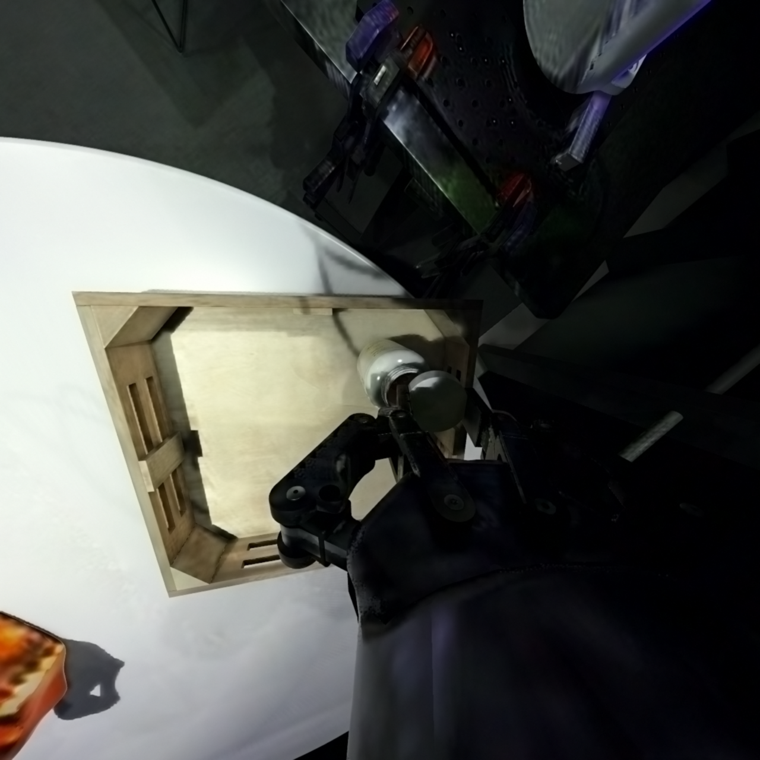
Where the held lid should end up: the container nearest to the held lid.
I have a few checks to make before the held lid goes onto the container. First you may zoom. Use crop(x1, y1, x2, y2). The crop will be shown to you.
crop(370, 330, 490, 450)
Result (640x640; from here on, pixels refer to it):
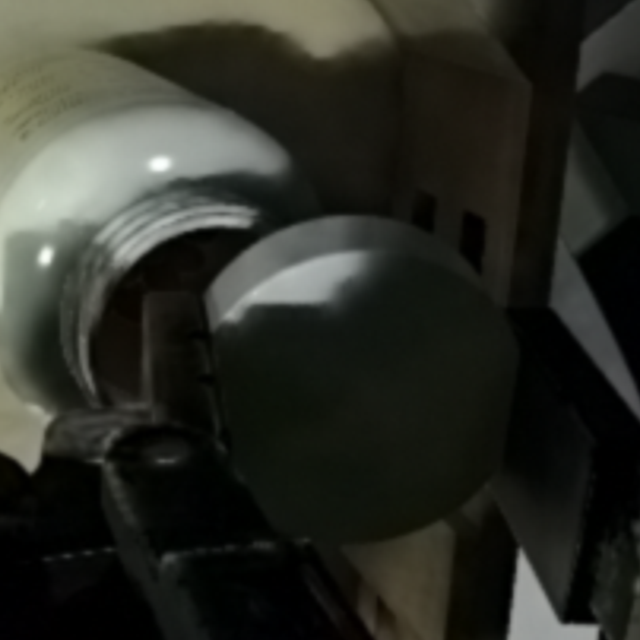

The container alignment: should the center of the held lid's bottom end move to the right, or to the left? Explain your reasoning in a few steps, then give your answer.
Leading end at (340, 363), container at (210, 338)
Gap along the axis ≈ 15.0 mm
Pushed straight on, it lands at (296, 325)
Its miss has a component of 86.4 px to the right
Scale that way ≈ 7.01 px/mm
Offset = 86.4 / 7.01 = 12.3 mm
Final answer: Left

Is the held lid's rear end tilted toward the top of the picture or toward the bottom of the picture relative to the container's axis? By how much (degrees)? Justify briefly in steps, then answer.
Leading end at (340, 363)
10 mm back along its center line: (355, 400)
If it were straight, that would be at (374, 392)
The difference has a component of 7.3 px toward the bottom of the picture
At about 7.83 px/mm, that's 7.3 / 7.83 = 0.9 mm
Its rear end leans asin(0.9 / 10) = 5° that way, so its leading end points toward the top of the picture
Final answer: Down, 5 deg

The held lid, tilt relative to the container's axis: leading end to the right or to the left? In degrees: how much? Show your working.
Leading end at (340, 363)
10 mm back along its center line: (355, 400)
If it were straight, that would be at (374, 392)
The difference has a component of 18.1 px to the left
At about 7.87 px/mm, that's 18.1 / 7.87 = 2.3 mm
Its rear end leans asin(2.3 / 10) = 13° that way, so its leading end points to the right
Final answer: Right, 13 deg

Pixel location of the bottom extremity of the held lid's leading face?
(329, 499)

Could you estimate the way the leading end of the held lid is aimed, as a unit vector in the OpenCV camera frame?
[0.03, -0.37, 0.93]

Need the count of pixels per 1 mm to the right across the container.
7.1
